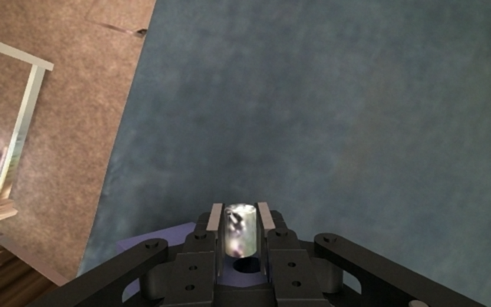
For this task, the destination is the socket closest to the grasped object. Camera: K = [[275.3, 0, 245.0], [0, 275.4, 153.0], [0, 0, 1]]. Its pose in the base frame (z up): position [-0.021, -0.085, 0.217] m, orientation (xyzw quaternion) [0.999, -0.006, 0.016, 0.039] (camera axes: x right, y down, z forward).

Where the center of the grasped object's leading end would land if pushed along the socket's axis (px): [241, 264]
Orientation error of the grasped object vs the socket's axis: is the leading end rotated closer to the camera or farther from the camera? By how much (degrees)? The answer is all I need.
3° farther
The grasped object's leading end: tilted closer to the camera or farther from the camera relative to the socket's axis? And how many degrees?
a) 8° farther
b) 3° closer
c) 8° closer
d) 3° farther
d
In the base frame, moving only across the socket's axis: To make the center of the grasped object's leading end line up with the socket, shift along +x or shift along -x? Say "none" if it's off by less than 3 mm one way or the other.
+x
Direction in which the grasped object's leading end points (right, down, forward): [0.01, 0.99, 0.13]
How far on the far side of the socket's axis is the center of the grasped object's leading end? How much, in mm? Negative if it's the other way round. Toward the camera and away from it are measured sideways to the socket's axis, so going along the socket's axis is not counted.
-0.1
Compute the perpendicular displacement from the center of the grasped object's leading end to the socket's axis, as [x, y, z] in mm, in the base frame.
[4.6, 0.0, 0.1]
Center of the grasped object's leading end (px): [241, 249]
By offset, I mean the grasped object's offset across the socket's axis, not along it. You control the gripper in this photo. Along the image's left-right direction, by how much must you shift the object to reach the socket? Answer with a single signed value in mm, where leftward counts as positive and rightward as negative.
-4.6 mm
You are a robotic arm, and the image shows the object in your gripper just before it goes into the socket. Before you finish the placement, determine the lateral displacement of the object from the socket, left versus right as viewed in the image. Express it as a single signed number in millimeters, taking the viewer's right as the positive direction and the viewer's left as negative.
-4.6 mm
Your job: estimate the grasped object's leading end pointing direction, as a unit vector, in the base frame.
[0.00, -1.00, -0.06]
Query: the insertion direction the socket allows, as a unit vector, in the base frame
[0.00, -1.00, 0.00]
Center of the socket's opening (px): [249, 264]
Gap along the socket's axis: 8.3 mm
